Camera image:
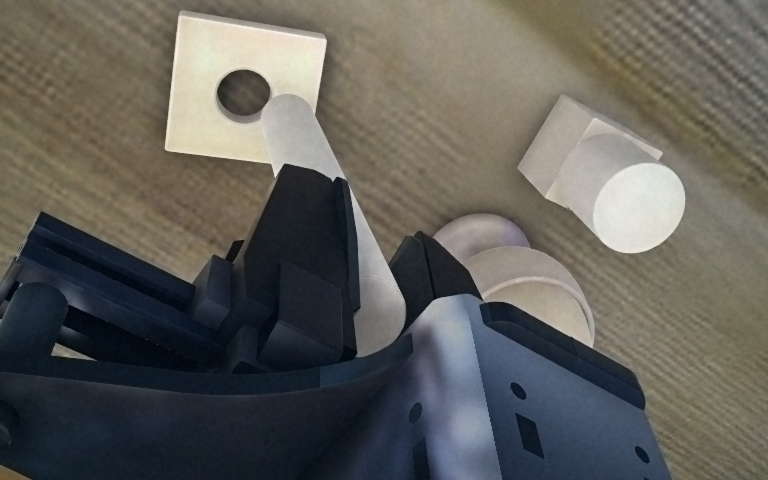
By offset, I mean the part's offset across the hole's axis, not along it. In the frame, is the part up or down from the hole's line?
It's up from the line in the frame.
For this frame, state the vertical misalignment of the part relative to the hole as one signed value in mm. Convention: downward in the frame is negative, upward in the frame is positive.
+2 mm
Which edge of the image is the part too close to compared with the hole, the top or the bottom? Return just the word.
top
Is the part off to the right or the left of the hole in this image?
The right
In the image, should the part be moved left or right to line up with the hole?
Left
